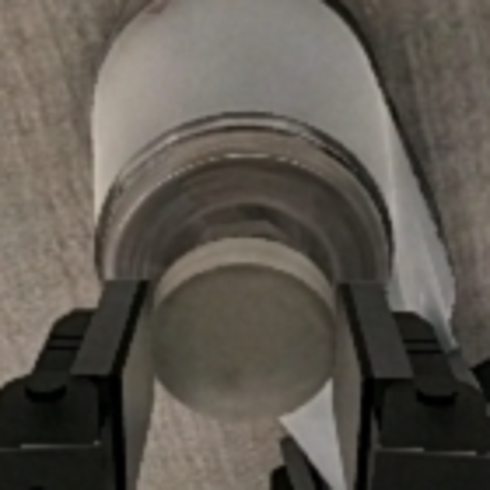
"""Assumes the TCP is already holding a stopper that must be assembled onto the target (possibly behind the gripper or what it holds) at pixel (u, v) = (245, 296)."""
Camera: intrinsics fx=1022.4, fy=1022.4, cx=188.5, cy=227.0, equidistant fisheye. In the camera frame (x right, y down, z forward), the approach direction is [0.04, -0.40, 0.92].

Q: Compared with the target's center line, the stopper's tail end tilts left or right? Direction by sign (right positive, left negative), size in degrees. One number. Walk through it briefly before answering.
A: Leading end at (243,320)
10 mm back along its center line: (243,354)
If it were straight, that would be at (244,351)
The difference has a component of 1.1 px left
At about 6.53 px/mm, that's 1.1 / 6.53 = 0.2 mm
Its tail end leans asin(0.2 / 10) = 1° that way, so its leading end points right
Answer: -1

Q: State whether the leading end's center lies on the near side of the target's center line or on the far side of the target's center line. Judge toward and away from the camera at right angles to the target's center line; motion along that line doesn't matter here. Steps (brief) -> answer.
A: Leading end at (243,320), target at (245,296)
Gap along the axis ≈ 11.6 mm
Pushed straight on, it lands at (243,287)
Its miss has a component of 9.1 px to the near side
Scale that way ≈ 5.16 px/mm
Offset = 9.1 / 5.16 = 1.8 mm
Answer: near side
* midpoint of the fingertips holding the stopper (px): (243,354)
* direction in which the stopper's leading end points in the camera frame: [0.05, -0.45, 0.89]
